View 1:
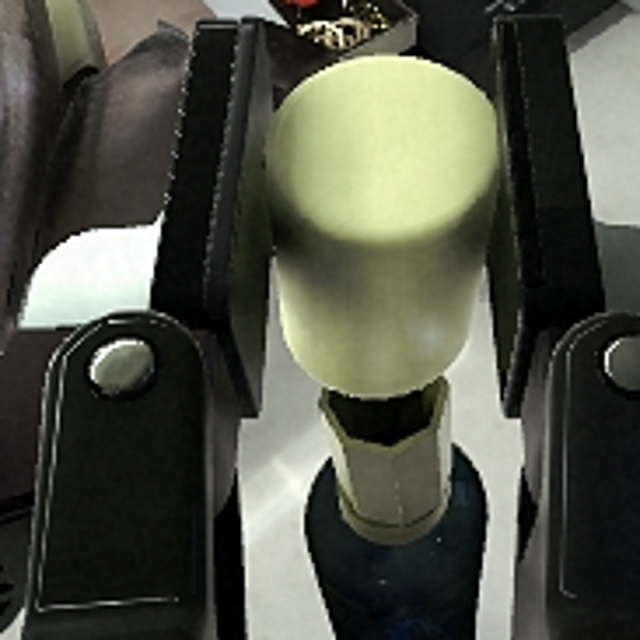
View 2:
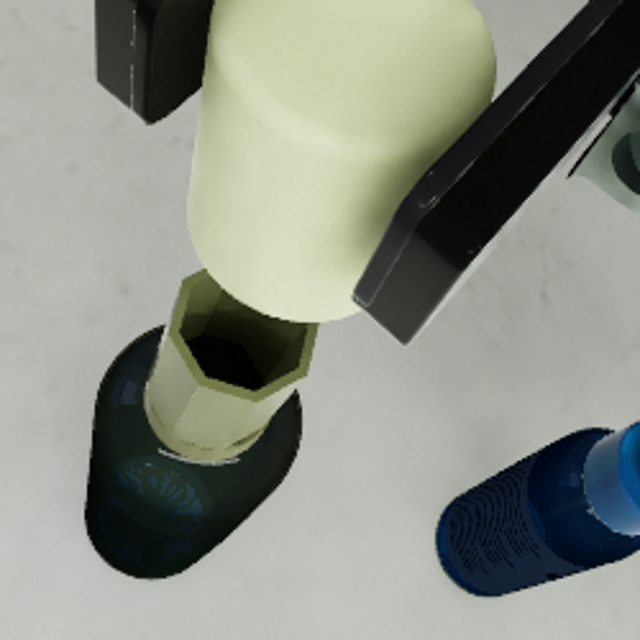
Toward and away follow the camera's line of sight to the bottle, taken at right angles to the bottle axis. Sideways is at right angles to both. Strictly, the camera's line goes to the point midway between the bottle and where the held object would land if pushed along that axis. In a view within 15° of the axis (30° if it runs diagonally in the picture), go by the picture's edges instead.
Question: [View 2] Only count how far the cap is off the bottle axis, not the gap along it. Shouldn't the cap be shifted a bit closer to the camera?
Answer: Yes
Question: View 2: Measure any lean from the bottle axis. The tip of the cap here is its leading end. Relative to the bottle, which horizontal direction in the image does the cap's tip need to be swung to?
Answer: Left
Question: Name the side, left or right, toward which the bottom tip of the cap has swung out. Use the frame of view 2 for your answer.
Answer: right
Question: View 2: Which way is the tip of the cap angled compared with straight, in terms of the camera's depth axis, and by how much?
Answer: Toward the camera, 3.0°
